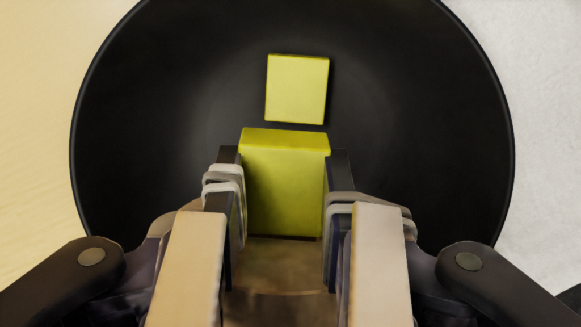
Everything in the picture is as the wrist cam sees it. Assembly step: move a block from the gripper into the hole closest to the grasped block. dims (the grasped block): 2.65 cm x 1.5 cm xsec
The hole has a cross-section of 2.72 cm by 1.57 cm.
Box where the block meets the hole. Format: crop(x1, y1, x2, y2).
crop(180, 100, 360, 280)
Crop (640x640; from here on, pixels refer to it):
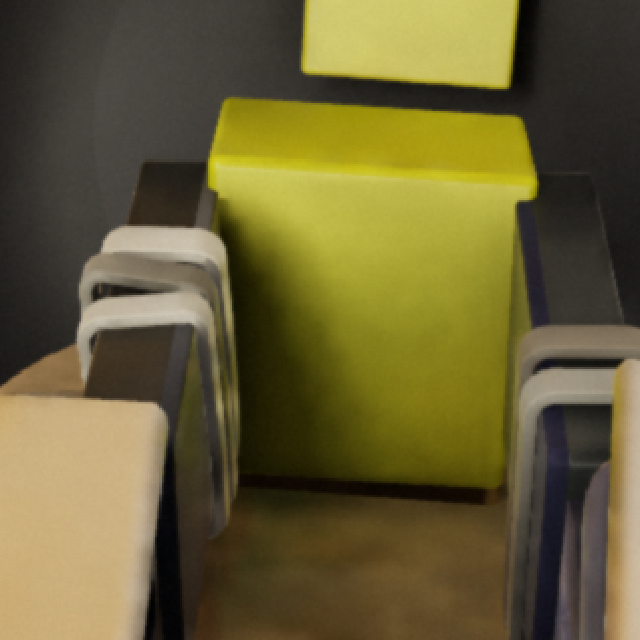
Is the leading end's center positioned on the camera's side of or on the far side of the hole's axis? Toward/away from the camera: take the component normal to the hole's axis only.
Camera's side
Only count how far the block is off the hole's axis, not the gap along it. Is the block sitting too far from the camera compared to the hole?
No
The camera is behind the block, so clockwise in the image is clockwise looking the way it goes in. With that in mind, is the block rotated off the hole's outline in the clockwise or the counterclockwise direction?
It's rotated off in the counterclockwise direction.
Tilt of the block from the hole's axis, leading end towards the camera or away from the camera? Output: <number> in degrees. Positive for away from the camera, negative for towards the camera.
4
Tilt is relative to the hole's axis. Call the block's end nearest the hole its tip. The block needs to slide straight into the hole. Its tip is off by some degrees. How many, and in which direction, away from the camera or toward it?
4 degrees, away from the camera.
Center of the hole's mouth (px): (348, 452)
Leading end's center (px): (351, 438)
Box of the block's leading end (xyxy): [197, 388, 502, 492]
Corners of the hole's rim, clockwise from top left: (212, 404), (492, 425), (498, 506), (190, 482)
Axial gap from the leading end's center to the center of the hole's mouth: 2 mm
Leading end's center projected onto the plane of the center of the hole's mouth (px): (350, 460)
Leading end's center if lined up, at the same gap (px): (350, 430)
